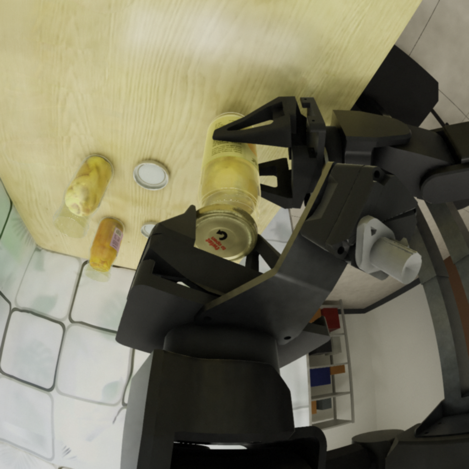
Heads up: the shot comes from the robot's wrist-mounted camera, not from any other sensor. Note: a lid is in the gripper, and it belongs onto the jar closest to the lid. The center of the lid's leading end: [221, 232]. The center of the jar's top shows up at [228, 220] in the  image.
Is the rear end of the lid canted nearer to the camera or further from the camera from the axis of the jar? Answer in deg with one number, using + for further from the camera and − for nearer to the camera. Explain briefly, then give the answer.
If it were straight, the lid would be seen about 55° from end-on
It's seen about 42° from end-on
Its rear end leans 55 - 42 = 13° nearer to the camera, so its leading end points further from the camera
=> -13
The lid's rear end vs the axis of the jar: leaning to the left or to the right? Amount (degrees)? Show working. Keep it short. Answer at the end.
Leading end at [221, 232]
10 mm back along its center line: [221, 241]
If it were straight, that would be at [221, 243]
The difference has a component of 0.2 px to the left
At about 1.32 px/mm, that's 0.2 / 1.32 = 0.2 mm
Its rear end leans asin(0.2 / 10) = 1° that way, so its leading end points to the right
=> 1 deg left
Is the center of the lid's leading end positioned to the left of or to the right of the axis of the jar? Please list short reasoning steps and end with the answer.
Leading end at [221, 232], jar at [228, 220]
Gap along the axis ≈ 12.1 mm
Pushed straight on, it lands at [222, 220]
Its miss has a component of 6.3 px to the left
Scale that way ≈ 1.23 px/mm
Offset = 6.3 / 1.23 = 5.1 mm
=> Left
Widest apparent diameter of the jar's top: 62 px
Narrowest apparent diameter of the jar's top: 38 px
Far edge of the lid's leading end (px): [221, 256]
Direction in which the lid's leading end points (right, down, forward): [0.01, -0.68, 0.74]
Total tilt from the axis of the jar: 13 deg
